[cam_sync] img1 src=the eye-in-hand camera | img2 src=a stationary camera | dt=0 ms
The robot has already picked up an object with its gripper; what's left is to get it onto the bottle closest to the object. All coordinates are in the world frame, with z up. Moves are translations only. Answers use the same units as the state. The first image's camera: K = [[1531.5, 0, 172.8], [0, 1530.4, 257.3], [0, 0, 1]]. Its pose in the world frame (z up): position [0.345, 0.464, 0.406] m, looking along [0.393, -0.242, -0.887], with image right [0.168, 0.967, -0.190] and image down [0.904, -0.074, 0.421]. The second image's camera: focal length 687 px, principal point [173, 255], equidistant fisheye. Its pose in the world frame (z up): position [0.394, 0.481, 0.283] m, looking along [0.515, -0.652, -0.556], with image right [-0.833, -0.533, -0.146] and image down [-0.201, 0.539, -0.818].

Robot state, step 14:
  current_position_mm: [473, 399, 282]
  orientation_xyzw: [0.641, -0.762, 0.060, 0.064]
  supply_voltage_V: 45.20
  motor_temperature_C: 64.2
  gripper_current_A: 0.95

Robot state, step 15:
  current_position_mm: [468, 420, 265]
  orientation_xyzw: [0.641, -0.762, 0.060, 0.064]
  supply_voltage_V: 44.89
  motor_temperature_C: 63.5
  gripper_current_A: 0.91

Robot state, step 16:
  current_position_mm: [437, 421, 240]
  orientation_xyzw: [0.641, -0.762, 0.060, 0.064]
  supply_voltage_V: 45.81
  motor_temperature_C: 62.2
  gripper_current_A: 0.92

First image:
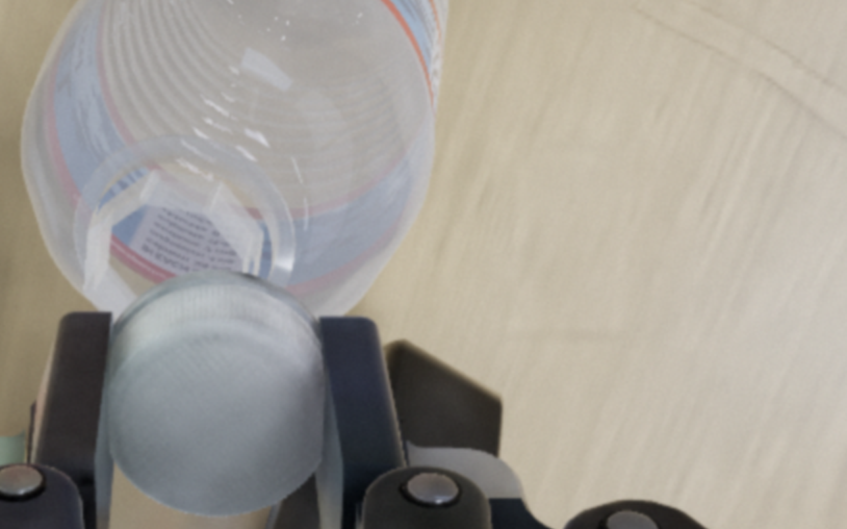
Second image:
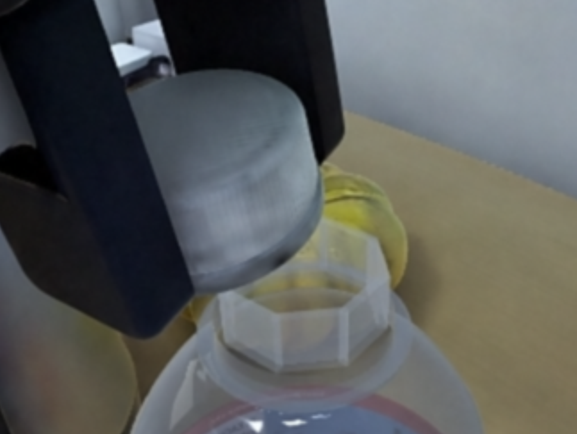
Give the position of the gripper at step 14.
[473, 399, 282]
